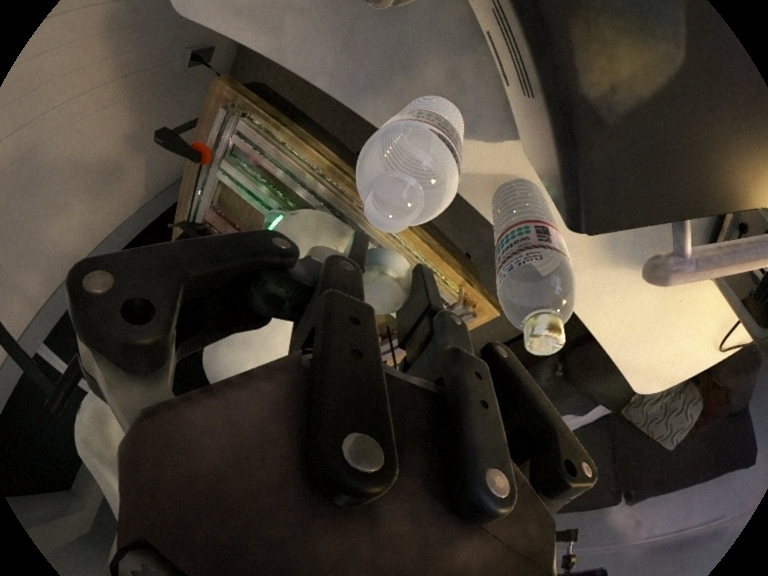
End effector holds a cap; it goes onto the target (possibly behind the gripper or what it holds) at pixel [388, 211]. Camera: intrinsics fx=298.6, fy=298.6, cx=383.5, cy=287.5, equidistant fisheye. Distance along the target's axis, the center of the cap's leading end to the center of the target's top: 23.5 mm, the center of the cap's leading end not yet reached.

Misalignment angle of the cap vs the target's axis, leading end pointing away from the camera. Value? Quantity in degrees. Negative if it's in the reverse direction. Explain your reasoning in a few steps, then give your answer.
If it were straight, the cap would be seen about 44° from end-on
It's seen about 40° from end-on
Its tail end leans 44 - 40 = 4° toward the camera, so its leading end points away from the camera
Answer: 4

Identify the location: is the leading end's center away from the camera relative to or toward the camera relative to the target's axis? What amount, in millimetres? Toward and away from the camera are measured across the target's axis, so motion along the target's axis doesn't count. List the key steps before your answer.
Leading end at (381, 273), target at (388, 211)
Gap along the axis ≈ 23.5 mm
Pushed straight on, it lands at (393, 242)
Its miss has a component of 26.3 px away from the camera
Scale that way ≈ 1.67 px/mm
Offset = 26.3 / 1.67 = 15.7 mm
Answer: away, 15.7 mm

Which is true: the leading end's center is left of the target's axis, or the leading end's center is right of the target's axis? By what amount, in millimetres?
right, 8.3 mm
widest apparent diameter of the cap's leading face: 61 px
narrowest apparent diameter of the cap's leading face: 47 px
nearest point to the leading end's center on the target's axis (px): (374, 239)
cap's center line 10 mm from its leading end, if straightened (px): (375, 288)
